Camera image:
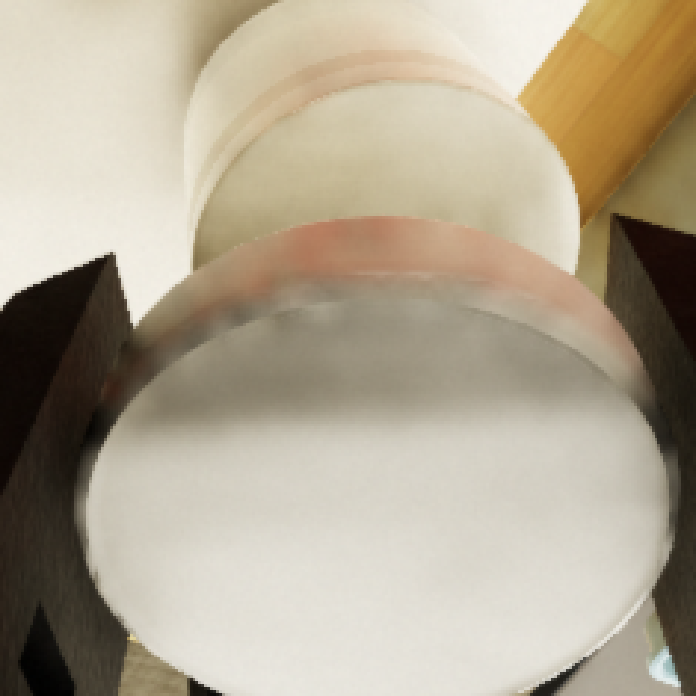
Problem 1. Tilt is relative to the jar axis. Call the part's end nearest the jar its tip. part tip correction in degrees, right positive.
-10

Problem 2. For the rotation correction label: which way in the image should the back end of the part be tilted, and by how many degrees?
Right, 10°

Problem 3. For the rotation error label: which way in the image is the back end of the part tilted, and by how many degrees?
Left, 10°

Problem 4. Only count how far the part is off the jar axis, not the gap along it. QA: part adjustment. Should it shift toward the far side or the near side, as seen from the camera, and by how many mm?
Near side, 4 mm

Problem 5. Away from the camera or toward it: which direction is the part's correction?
Toward the camera.

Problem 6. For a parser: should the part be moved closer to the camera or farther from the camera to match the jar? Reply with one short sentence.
It should be moved closer to the camera.

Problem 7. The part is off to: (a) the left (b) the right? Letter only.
a
